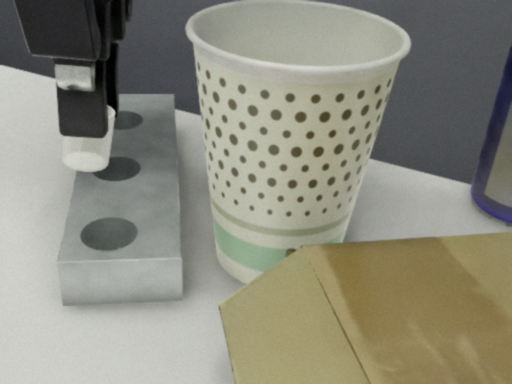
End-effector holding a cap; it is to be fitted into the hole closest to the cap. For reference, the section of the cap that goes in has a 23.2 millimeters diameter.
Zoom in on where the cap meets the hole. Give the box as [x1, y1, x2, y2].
[10, 80, 180, 250]
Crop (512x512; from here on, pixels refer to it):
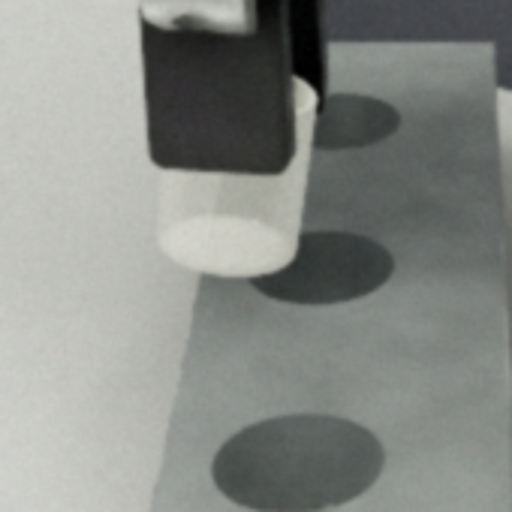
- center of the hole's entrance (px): [320, 266]
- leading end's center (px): [227, 248]
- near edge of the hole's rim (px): [325, 304]
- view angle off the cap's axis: 64°
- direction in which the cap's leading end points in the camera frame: [-0.20, 0.88, 0.44]
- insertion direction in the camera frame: [-0.06, 0.84, 0.54]
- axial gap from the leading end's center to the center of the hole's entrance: 4.4 mm
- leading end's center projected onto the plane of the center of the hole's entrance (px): [229, 271]
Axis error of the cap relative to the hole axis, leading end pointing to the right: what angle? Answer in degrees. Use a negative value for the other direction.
-10
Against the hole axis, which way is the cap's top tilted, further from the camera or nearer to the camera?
further
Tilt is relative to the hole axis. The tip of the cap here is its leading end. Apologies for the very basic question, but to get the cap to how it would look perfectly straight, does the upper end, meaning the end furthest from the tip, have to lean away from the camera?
No
